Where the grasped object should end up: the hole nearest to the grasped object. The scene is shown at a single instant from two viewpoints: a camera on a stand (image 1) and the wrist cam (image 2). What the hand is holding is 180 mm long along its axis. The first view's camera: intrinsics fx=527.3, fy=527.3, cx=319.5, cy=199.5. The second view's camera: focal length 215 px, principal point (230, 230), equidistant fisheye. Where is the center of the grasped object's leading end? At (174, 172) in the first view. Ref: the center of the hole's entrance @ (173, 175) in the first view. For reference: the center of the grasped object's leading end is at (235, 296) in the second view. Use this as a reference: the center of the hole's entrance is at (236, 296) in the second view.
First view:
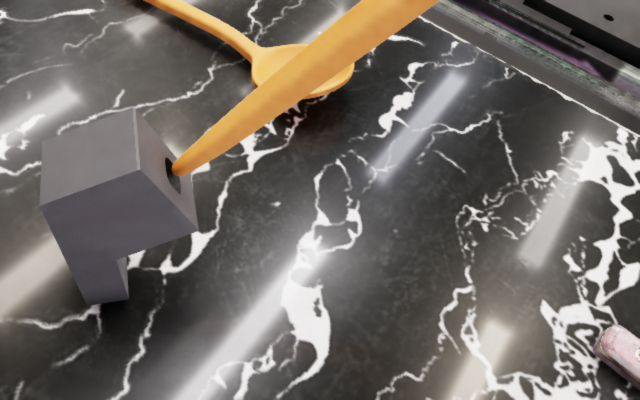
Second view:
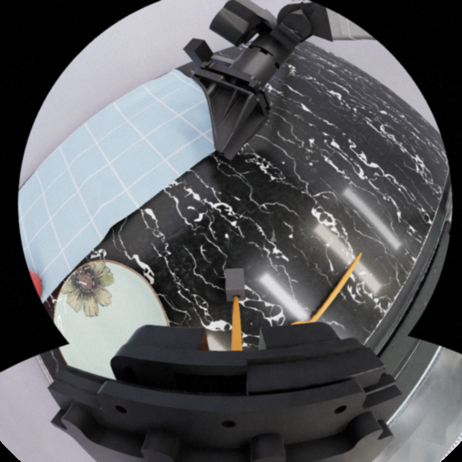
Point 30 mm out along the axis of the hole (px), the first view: (279, 137)
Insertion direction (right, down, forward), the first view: [-0.94, 0.33, 0.07]
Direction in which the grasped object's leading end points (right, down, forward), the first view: [-0.77, 0.49, 0.41]
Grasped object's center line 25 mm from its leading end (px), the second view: (236, 313)
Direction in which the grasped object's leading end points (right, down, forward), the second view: [0.01, -0.42, 0.91]
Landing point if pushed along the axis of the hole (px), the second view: (235, 296)
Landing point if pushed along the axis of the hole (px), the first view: (170, 173)
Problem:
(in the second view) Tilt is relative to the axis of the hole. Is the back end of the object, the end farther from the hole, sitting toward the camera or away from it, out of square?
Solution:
Toward the camera
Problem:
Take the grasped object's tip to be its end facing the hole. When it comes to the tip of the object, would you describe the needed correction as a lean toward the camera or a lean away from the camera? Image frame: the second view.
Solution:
Toward
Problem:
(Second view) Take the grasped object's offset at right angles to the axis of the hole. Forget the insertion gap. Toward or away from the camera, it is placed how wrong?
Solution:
Too much toward the camera
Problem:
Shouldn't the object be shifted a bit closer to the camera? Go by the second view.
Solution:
No
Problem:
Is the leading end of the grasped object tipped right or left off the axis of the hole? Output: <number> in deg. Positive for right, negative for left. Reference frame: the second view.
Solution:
1
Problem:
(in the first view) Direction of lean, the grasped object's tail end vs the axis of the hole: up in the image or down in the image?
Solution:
Up
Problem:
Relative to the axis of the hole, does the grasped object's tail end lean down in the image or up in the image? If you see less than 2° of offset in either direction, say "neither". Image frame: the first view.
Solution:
Up
